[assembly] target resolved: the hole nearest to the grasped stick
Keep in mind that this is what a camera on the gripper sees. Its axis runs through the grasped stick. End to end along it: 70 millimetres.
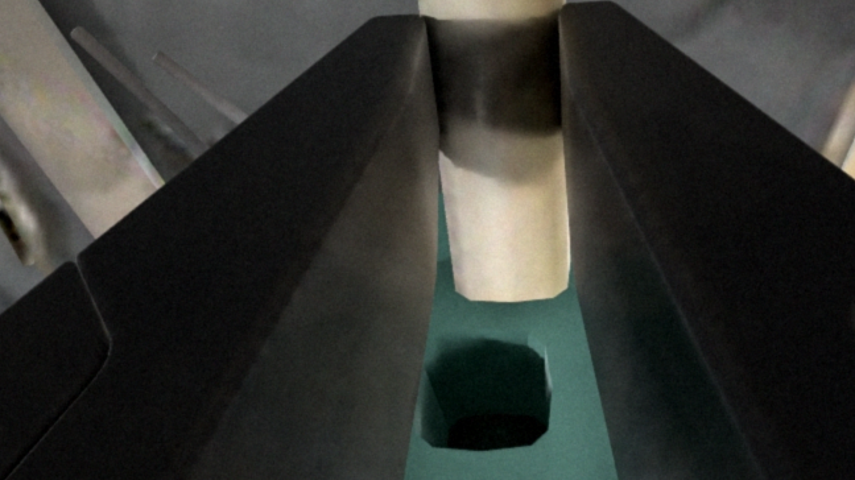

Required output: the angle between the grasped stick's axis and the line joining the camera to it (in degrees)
39.7
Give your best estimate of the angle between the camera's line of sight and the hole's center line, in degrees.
13.7
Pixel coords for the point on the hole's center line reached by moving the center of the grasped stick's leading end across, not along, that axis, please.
[477, 372]
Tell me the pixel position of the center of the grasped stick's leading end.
[511, 272]
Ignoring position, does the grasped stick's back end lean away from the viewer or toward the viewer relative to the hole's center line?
away
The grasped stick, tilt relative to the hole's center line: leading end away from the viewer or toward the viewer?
toward
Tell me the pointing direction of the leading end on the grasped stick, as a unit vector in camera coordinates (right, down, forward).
[0.10, 0.74, 0.67]
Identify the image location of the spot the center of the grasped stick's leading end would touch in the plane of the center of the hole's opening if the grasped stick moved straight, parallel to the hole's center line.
[513, 292]
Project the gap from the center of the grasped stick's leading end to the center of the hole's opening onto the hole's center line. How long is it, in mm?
Hard to tell when looking along the axis: probably 0 to 8 mm. A side view would help.
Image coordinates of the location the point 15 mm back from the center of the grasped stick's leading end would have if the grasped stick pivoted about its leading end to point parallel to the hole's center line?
[505, 209]
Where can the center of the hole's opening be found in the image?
[480, 388]
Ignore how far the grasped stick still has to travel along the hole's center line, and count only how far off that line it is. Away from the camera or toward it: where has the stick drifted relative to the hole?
Away from it
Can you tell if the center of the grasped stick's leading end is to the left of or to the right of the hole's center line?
right
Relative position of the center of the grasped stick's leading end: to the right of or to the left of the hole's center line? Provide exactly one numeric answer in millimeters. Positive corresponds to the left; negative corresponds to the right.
-4.5
